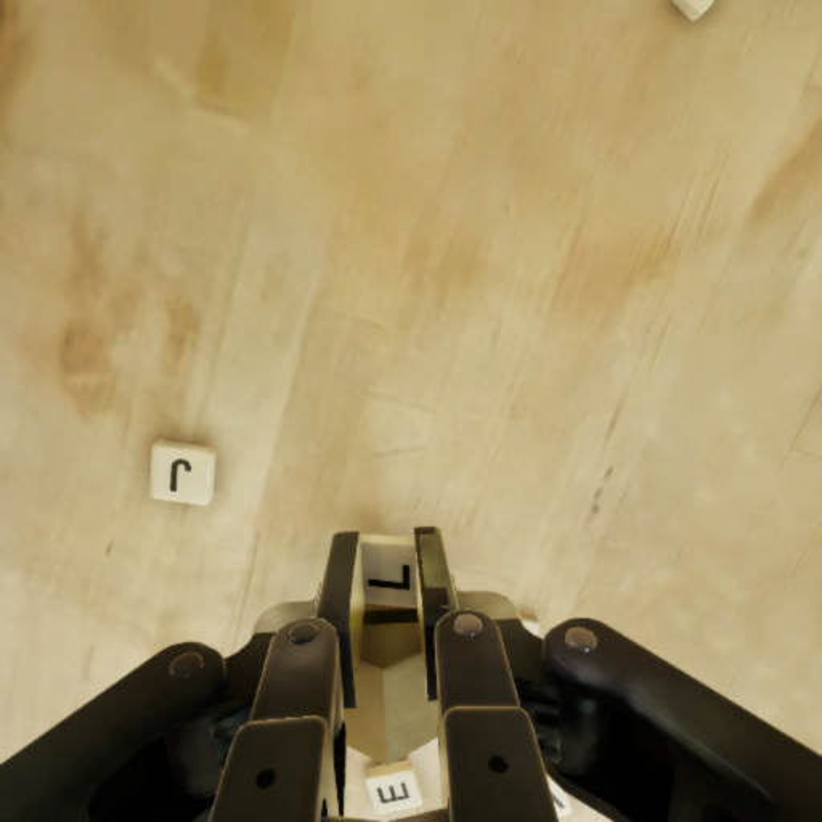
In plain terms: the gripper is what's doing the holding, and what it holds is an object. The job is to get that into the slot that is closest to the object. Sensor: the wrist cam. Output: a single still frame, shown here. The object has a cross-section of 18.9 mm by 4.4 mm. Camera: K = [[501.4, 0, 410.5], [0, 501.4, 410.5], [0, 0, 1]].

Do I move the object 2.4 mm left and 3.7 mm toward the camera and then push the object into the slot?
No. Turn the object 13.3 degrees counterclockwise, as seen from its tail end. Then make that move, and push it straight in.
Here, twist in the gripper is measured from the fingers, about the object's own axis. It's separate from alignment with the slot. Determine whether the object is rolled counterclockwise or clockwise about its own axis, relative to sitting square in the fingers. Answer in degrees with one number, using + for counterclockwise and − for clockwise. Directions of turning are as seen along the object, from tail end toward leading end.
-14.2
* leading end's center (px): (393, 602)
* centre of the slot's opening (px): (385, 616)
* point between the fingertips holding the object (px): (389, 560)
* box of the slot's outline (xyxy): [345, 608, 423, 625]
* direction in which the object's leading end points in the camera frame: [0.04, 0.97, 0.25]
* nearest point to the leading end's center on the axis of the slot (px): (384, 611)
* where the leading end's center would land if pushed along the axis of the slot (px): (393, 607)
